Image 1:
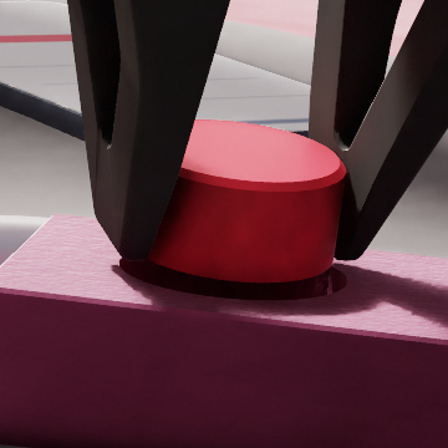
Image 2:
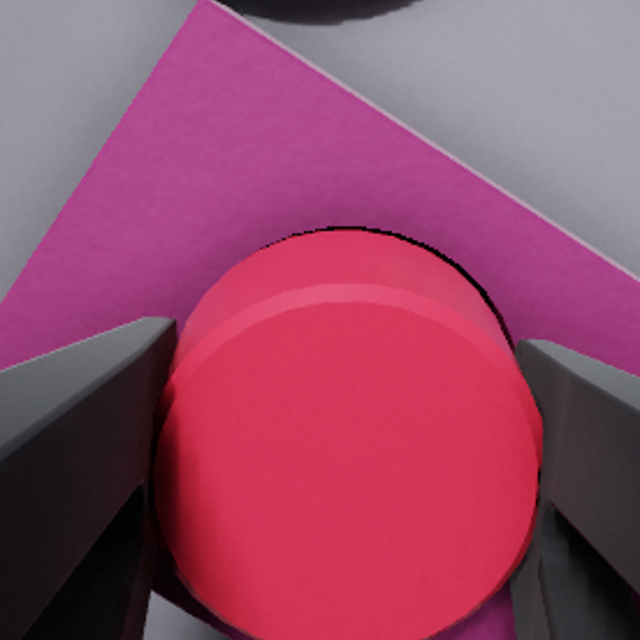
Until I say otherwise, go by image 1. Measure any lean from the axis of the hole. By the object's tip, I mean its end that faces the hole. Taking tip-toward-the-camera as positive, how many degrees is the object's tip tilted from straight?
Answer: -5 degrees

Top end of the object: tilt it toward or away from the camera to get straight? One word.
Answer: away

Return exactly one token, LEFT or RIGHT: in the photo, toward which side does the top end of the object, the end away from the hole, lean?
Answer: RIGHT

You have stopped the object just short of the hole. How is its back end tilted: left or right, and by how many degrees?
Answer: Right, 3°

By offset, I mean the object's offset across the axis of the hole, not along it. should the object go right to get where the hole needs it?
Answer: yes

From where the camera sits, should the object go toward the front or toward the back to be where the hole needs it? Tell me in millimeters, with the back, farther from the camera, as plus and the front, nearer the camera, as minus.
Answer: -1.3 mm

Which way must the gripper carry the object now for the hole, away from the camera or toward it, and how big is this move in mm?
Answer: Toward the camera, 1.3 mm.
